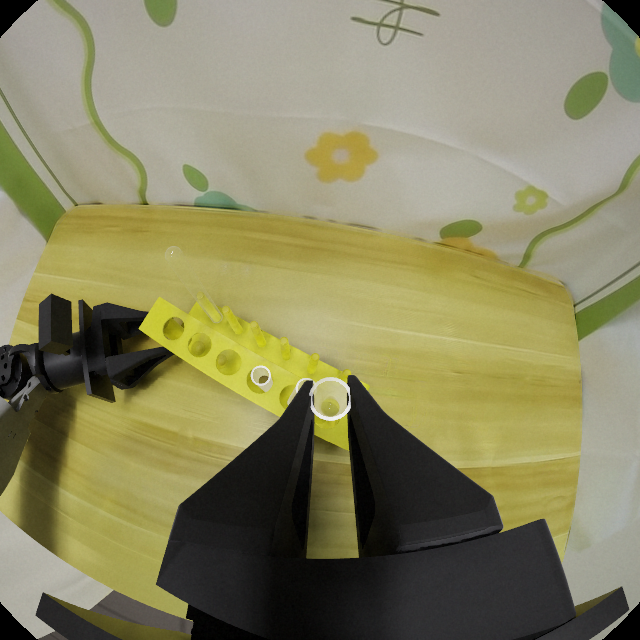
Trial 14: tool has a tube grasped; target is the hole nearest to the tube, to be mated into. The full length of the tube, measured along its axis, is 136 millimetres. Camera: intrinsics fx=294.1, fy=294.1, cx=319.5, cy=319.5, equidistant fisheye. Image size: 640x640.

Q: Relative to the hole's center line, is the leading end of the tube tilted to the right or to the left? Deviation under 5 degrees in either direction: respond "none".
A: Right

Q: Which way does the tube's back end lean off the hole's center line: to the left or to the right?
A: Left

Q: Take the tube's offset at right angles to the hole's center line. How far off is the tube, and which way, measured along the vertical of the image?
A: 6.2 mm toward the top

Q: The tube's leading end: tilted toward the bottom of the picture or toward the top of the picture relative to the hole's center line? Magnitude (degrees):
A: 1 degree up

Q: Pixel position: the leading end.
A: [330, 407]

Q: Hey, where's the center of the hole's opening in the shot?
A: [326, 415]

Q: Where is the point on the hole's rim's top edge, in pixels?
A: [326, 401]

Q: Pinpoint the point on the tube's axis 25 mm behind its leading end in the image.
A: [330, 406]

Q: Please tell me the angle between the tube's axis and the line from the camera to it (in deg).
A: 1

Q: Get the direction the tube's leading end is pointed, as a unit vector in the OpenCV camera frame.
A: [0.03, 0.31, 0.95]

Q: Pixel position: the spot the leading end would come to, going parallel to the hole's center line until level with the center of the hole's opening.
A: [328, 408]

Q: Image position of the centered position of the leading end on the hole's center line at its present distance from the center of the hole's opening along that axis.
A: [328, 415]
